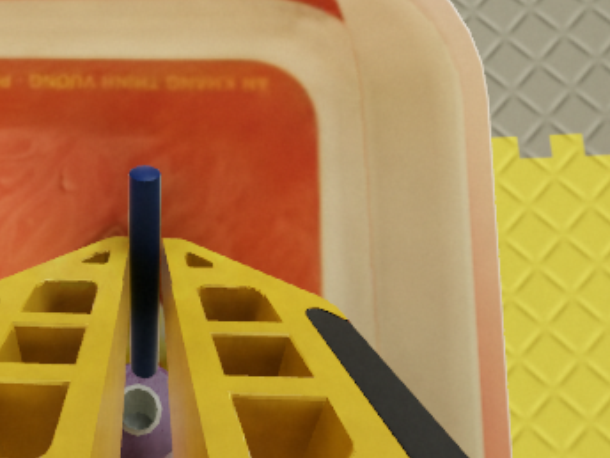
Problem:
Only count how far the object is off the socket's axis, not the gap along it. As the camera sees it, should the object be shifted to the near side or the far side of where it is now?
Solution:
the near side
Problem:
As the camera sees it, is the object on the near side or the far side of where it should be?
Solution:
the far side
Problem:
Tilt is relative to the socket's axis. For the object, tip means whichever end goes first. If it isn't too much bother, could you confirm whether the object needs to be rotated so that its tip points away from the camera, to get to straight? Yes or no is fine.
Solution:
Yes
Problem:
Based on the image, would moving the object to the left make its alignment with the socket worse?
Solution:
No
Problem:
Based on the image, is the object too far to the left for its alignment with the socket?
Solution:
No
